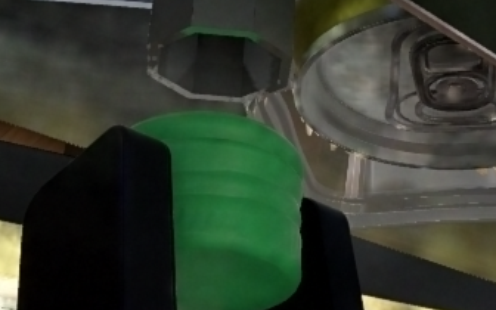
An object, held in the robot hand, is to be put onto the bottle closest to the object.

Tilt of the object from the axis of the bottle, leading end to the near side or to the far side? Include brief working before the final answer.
If it were straight, the object would be seen about 65° from end-on
It's seen about 62° from end-on
Its tail end leans 65 - 62 = 3° to the near side, so its leading end points to the far side
So: far side
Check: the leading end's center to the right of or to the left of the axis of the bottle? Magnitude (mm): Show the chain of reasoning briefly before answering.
Leading end at (204, 154), bottle at (218, 66)
Gap along the axis ≈ 12.1 mm
Pushed straight on, it lands at (212, 74)
Its miss has a component of 5.8 px left
Scale that way ≈ 7.41 px/mm
Offset = 5.8 / 7.41 = 0.8 mm
So: 0.8 mm left
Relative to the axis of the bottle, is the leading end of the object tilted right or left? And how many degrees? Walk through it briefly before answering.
Leading end at (204, 154)
10 mm back along its center line: (200, 225)
If it were straight, that would be at (197, 226)
The difference has a component of 2.6 px right
At about 7.98 px/mm, that's 2.6 / 7.98 = 0.3 mm
Its tail end leans asin(0.3 / 10) = 2° that way, so its leading end points left
So: 2 degrees left
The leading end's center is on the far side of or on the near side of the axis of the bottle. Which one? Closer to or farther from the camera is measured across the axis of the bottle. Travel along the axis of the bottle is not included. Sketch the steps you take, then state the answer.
Leading end at (204, 154), bottle at (218, 66)
Gap along the axis ≈ 12.1 mm
Pushed straight on, it lands at (212, 74)
Its miss has a component of 8.6 px to the far side
Scale that way ≈ 3.66 px/mm
Offset = 8.6 / 3.66 = 2.3 mm
So: far side
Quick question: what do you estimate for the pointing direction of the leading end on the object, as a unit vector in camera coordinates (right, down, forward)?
[-0.01, -0.83, 0.56]
